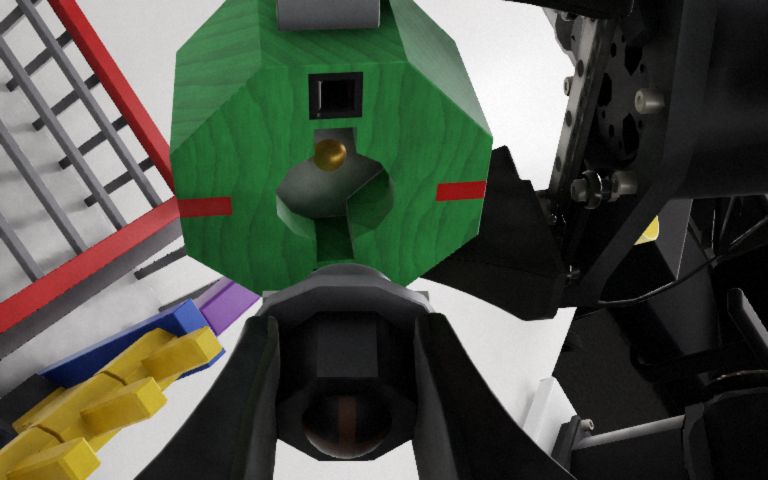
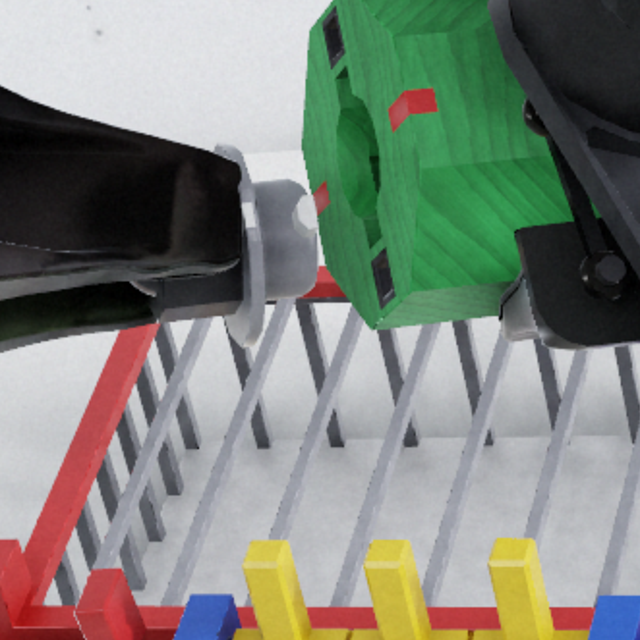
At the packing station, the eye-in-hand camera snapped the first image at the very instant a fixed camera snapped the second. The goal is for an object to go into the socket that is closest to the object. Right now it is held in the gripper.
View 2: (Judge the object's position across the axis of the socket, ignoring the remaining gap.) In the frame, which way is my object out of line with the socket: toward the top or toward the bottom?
bottom

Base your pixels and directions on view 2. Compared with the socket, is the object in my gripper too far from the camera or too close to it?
It's too close to the camera.

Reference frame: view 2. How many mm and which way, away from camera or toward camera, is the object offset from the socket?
5.0 mm toward the camera.

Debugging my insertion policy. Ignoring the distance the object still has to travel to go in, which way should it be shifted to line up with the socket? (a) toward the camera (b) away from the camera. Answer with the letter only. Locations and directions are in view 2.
b

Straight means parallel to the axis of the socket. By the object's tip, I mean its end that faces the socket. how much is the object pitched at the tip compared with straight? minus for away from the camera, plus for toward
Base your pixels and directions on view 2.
+6.4°
